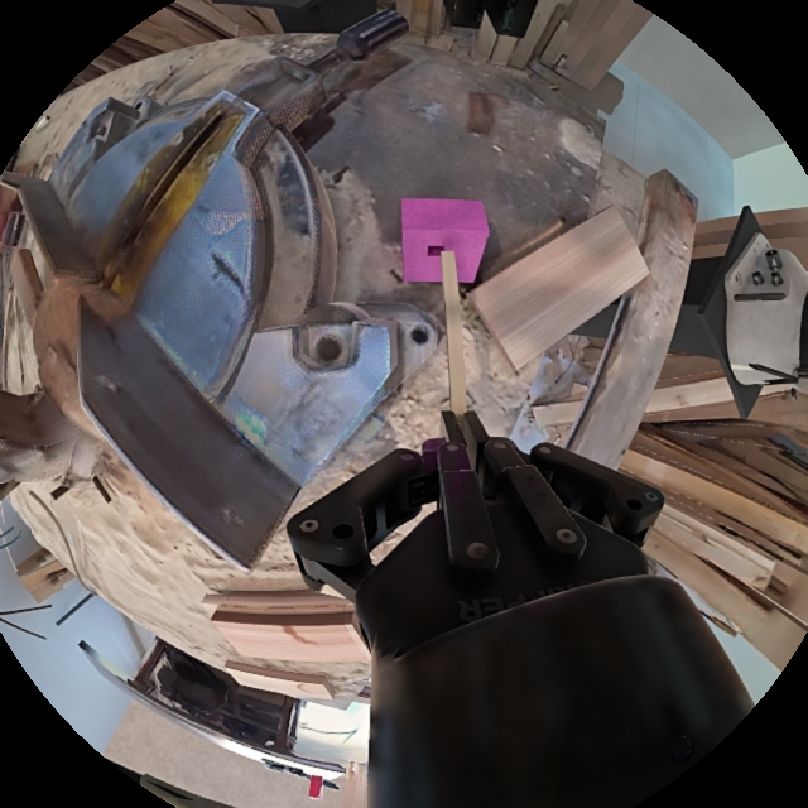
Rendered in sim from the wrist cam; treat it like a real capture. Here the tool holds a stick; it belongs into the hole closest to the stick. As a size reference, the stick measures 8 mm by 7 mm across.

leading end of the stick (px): [447, 254]
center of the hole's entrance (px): [436, 250]
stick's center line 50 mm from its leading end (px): [453, 327]
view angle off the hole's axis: 49°
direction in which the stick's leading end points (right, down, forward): [-0.02, -0.99, 0.14]
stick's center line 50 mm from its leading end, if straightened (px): [454, 323]
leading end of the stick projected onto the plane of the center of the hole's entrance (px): [446, 245]
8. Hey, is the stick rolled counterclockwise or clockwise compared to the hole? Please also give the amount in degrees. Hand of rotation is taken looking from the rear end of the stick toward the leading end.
Unclear from this view: somewhere between 24° clockwise and 13° counterclockwise. A closer look or another angle would help.
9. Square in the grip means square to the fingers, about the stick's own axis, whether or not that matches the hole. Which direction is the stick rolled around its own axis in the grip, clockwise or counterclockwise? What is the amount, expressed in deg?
Hard to tell from this view: somewhere between 25° clockwise and 13° counterclockwise. I'd look again from closer, or from another side.
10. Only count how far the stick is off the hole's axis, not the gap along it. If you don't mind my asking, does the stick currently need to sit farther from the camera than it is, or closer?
farther
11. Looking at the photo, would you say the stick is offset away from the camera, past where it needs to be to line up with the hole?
No
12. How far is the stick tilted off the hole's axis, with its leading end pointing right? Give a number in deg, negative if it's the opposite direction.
0
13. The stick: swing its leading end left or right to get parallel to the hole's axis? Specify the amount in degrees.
0°
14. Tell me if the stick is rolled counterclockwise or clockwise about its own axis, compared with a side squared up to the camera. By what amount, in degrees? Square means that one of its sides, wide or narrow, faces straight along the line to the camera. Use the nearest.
Unclear from this view: somewhere between 21° clockwise and 16° counterclockwise. I'd look again from closer, or from another side.
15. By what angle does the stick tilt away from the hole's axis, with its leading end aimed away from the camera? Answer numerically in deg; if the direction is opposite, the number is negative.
-6
